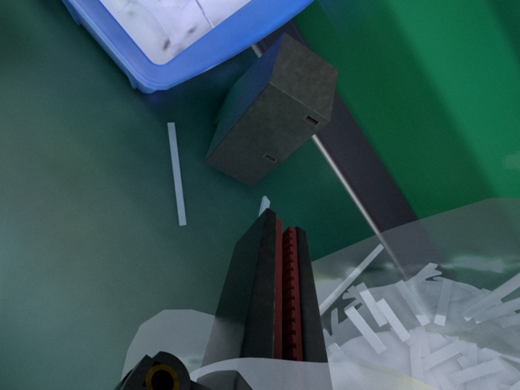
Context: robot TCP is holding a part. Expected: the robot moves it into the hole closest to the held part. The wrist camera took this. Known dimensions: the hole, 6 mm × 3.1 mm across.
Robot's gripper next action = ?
Tilt the part's rear end 16.8° away from the viewer, pivoting on its leading end. Twist it 21.4° anticlockwise, as seen from its rear end. Shift the part 3 mm to the left. Then slide it straight in.
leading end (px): (266,199)
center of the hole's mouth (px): (270,158)
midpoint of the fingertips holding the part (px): (269,243)
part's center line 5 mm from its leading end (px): (265,206)
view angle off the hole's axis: 51.6°
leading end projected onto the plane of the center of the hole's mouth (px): (276,159)
